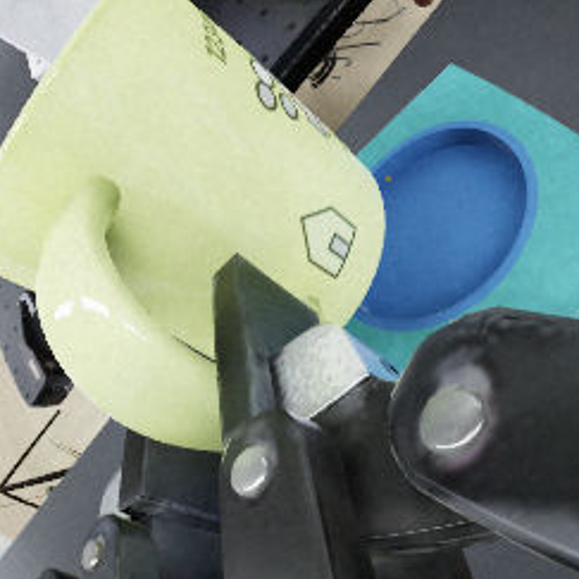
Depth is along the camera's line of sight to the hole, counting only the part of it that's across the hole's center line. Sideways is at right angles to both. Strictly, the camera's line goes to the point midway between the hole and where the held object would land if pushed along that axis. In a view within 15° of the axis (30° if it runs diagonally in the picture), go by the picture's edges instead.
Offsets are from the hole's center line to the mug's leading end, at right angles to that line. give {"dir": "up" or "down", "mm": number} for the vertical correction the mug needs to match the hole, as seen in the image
{"dir": "up", "mm": 45}
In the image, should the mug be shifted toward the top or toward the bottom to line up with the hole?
Toward the top
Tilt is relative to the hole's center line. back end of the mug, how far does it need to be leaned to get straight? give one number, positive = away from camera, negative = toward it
+7°
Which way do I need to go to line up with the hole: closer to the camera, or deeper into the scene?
Closer to the camera.
